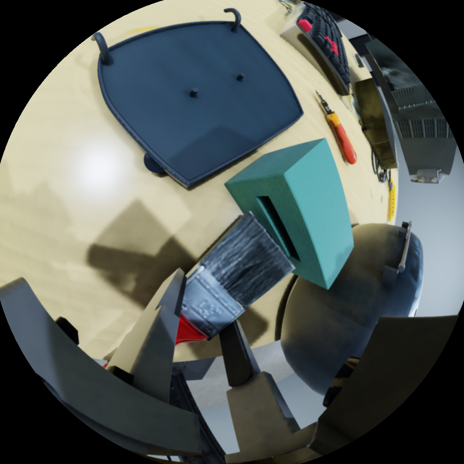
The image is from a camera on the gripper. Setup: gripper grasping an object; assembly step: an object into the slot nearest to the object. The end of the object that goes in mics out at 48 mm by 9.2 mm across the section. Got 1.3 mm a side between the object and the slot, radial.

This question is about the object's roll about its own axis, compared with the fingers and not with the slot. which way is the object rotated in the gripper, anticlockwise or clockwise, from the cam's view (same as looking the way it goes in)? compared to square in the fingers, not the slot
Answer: anticlockwise

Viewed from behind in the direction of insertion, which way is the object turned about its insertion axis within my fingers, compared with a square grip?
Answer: Anticlockwise

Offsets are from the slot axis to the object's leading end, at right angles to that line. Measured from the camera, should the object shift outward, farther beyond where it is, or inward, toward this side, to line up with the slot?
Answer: Inward

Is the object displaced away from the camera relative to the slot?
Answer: Yes

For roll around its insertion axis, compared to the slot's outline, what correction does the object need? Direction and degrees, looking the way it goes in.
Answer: Clockwise 18°
